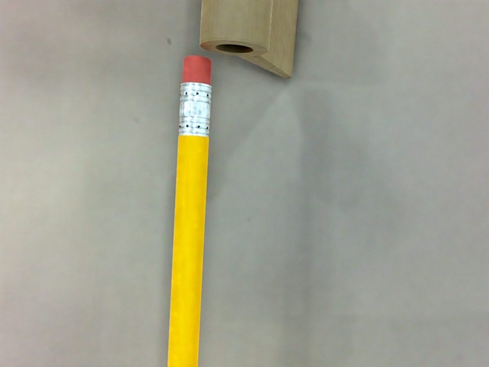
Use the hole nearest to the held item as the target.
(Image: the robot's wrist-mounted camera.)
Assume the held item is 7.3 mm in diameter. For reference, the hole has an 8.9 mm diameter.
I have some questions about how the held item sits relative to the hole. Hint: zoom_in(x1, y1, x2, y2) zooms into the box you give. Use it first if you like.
zoom_in(110, 10, 300, 200)
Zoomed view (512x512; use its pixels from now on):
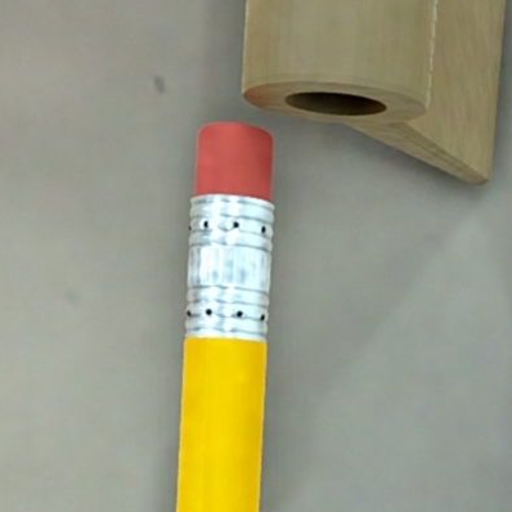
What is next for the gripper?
Tilt the held item's back end 5° away from the camera, pivoting on its leading end. Shift the held item 8.4 mm right and 2.8 mm toward the camera. Then guide it straight in.
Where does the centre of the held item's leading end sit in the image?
(236, 131)
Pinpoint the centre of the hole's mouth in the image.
(335, 104)
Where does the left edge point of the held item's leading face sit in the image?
(198, 128)
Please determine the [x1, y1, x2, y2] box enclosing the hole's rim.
[283, 91, 386, 115]
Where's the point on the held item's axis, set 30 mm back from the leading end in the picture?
(219, 471)
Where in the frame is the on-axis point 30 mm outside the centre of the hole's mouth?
(312, 451)
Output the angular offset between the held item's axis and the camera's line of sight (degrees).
75°
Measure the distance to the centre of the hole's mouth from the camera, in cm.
9.5 cm
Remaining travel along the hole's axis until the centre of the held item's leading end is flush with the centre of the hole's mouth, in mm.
2.5 mm
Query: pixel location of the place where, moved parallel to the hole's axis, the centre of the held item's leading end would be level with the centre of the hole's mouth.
(237, 102)
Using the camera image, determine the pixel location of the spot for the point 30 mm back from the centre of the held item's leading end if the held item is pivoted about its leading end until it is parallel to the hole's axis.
(217, 469)
